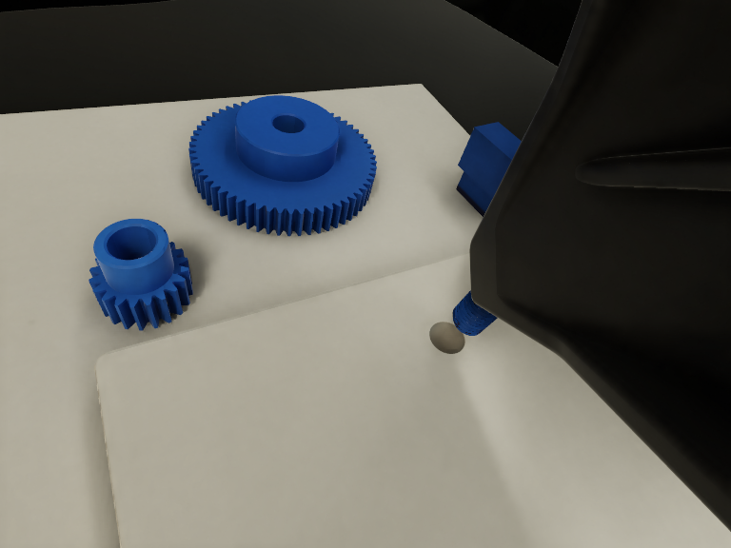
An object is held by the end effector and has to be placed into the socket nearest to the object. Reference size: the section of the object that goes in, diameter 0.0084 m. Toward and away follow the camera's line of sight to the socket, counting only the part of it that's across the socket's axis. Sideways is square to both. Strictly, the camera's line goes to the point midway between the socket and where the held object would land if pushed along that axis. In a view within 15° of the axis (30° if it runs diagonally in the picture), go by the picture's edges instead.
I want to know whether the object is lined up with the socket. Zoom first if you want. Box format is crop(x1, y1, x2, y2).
crop(400, 290, 500, 390)
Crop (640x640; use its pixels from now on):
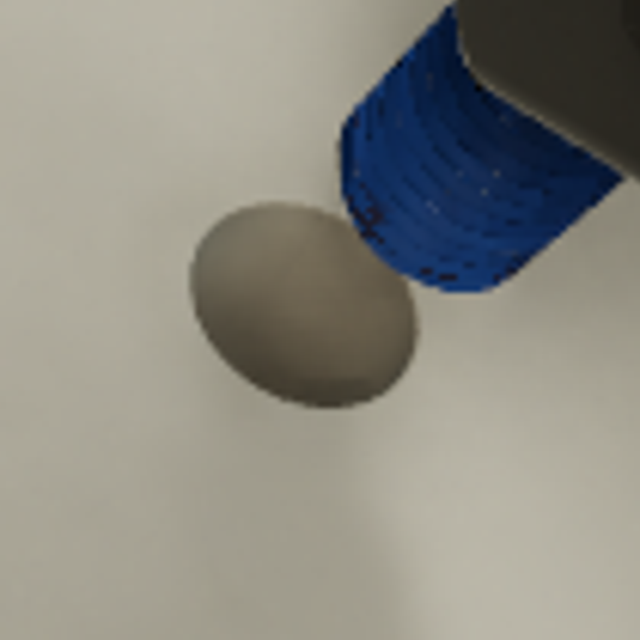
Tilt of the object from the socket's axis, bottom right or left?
left
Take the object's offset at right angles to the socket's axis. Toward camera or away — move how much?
1.2 mm toward the camera.
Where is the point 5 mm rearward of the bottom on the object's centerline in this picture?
[495, 130]
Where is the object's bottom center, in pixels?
[437, 187]
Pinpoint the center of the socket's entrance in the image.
[305, 300]
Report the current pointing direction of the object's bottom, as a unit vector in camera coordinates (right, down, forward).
[-0.21, 0.48, 0.85]
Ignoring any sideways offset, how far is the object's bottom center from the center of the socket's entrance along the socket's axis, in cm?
0.85 cm
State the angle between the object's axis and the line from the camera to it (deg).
34
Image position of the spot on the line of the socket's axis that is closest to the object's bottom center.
[381, 181]
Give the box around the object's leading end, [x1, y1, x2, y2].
[330, 85, 543, 293]
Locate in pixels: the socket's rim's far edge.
[355, 225]
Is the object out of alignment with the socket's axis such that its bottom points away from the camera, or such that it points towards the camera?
away
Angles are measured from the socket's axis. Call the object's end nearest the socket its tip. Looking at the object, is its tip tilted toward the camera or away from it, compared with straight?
away
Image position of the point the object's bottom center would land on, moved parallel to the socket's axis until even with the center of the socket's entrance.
[358, 305]
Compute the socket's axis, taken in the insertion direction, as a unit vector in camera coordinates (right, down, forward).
[-0.19, 0.62, 0.76]
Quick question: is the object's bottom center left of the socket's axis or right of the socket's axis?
right
